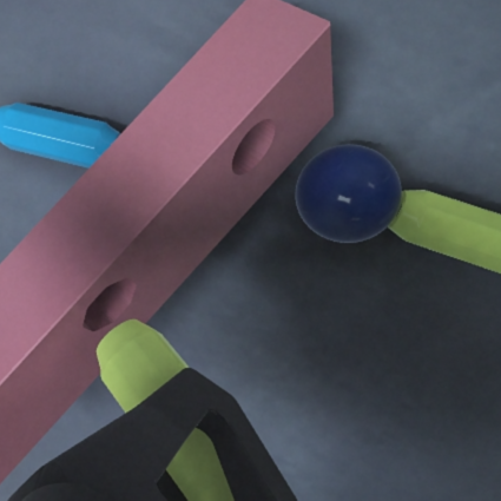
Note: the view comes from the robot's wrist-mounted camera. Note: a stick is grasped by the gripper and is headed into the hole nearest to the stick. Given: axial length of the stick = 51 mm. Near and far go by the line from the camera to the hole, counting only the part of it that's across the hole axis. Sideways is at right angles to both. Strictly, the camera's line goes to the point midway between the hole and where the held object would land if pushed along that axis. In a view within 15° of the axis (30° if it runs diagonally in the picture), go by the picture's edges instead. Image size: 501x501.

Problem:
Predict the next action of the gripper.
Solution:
Tilt the stick's back end 5° right and 3° towards the camera, pivoting on its leading end. Shift the stick 4 mm right and 9 mm away from the camera. Then push it straight in.
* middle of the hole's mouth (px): (110, 305)
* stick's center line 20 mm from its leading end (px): (164, 398)
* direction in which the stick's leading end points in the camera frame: [-0.59, -0.64, 0.49]
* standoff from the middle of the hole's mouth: 12 mm
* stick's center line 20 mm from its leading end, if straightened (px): (169, 392)
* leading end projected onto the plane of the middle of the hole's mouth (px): (88, 305)
